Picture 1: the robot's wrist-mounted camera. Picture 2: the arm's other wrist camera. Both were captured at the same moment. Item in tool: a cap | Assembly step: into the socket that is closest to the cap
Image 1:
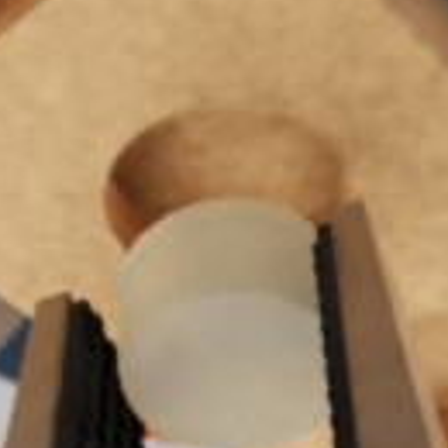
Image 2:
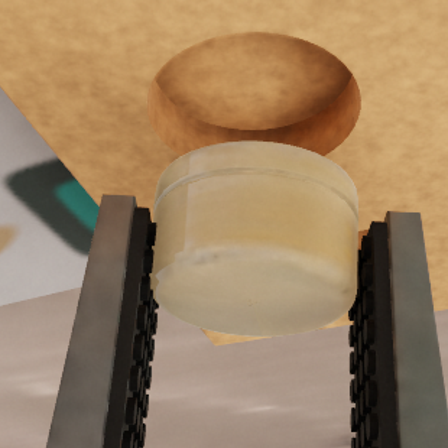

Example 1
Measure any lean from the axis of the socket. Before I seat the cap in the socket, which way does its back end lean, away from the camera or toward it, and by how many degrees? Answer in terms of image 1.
Toward the camera, by 6 degrees.
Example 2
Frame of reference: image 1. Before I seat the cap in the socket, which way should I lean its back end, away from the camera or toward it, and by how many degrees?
Away from the camera, by 6 degrees.
